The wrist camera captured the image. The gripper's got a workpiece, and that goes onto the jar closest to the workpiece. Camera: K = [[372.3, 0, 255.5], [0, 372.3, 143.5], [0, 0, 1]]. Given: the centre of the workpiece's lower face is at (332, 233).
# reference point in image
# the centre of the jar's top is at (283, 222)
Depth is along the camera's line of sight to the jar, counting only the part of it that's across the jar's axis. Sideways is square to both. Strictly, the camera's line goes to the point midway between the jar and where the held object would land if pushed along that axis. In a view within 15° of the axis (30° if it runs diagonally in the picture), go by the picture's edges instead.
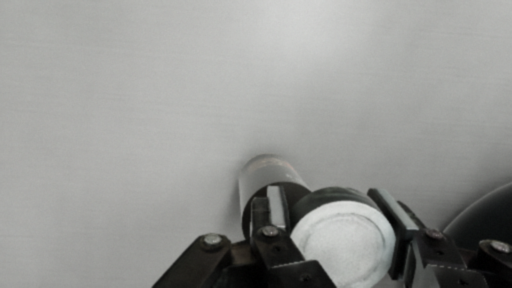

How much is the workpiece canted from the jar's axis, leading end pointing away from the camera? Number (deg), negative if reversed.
-9
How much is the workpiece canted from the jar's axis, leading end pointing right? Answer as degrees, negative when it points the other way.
6
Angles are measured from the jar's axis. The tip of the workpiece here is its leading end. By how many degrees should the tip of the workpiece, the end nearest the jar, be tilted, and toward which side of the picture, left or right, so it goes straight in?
6° to the left
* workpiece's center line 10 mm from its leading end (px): (339, 247)
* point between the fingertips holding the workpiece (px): (321, 205)
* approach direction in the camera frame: [-0.06, -0.13, 0.99]
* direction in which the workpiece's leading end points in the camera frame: [-0.04, -0.32, 0.95]
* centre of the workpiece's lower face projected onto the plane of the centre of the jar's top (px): (314, 207)
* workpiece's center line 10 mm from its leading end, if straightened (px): (340, 243)
